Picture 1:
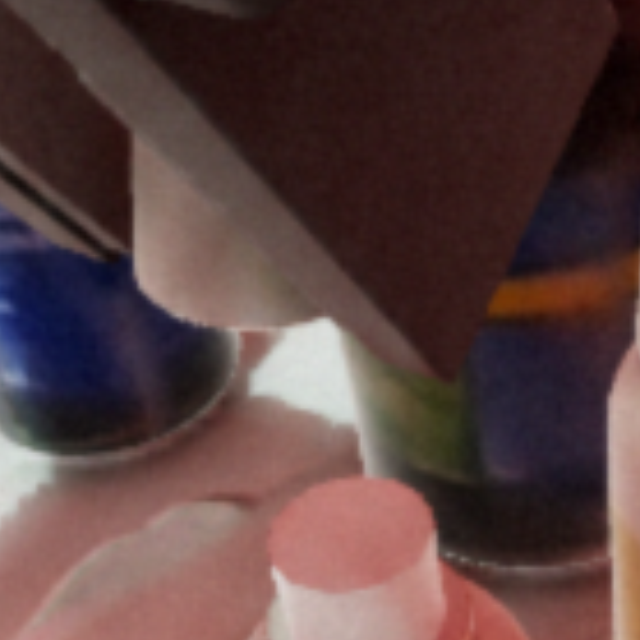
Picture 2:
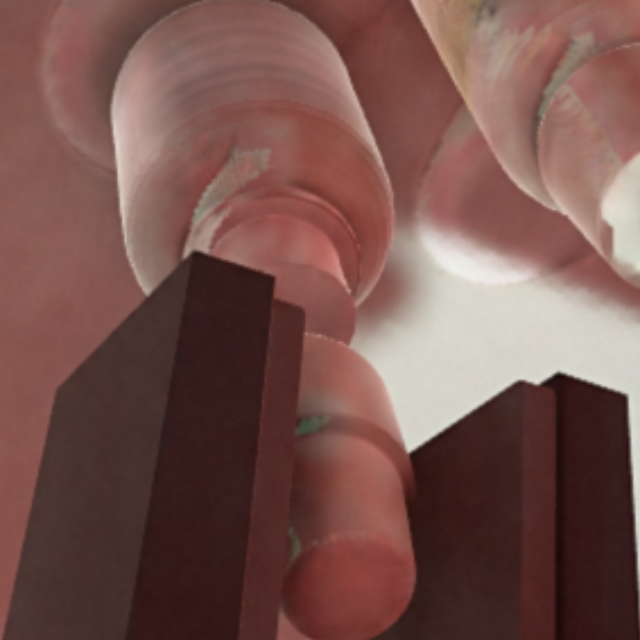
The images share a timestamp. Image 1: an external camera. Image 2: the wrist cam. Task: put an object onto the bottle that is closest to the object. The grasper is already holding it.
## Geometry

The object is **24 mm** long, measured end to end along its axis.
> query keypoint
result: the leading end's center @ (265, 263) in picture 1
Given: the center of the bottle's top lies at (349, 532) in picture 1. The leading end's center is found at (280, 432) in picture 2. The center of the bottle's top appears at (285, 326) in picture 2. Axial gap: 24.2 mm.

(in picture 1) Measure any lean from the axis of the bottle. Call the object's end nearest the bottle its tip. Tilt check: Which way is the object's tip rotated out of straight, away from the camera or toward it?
The tip is rotated 3° toward the camera.
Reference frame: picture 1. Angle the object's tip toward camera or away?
away
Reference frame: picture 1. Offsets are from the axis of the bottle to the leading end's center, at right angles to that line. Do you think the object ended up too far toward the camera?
No
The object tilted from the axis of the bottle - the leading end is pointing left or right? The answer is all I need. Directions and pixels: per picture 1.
left
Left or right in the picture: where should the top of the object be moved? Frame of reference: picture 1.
Left
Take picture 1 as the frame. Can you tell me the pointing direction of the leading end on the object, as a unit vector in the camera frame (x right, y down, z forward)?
[0.04, 0.70, 0.71]
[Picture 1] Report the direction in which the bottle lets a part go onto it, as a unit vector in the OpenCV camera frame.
[0.15, 0.65, 0.75]
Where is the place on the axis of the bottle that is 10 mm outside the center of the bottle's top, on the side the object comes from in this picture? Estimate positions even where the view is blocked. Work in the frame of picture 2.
(298, 381)
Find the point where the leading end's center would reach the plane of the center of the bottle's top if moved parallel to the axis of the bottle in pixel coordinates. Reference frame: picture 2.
(251, 291)
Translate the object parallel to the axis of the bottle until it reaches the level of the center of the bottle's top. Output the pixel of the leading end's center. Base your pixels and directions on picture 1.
(319, 498)
